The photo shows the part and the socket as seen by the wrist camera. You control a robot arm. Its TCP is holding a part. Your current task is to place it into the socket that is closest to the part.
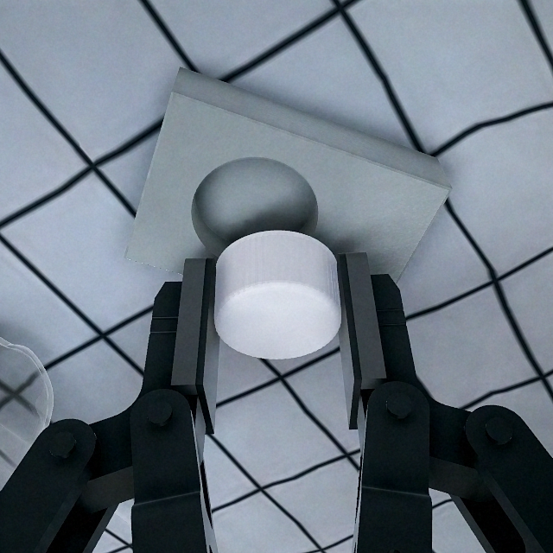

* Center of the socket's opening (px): (254, 215)
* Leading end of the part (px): (276, 272)
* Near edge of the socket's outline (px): (253, 156)
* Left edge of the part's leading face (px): (215, 273)
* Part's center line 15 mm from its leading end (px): (277, 319)
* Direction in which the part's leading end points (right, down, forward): [-0.02, -0.76, 0.65]
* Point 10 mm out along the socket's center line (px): (254, 236)
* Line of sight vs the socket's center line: 30 degrees
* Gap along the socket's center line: 7.3 mm
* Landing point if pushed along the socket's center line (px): (276, 256)
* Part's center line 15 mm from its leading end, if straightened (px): (277, 308)
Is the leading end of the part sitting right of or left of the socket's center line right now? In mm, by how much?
Right, 5.5 mm
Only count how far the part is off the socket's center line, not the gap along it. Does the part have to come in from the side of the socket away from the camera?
Yes
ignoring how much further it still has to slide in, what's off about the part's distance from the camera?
it's too far
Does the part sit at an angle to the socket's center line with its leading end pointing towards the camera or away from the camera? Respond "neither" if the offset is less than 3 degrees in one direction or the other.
Towards
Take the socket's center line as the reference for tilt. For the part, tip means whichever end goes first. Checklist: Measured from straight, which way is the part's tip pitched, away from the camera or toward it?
The tip is pitched 14° toward the camera.
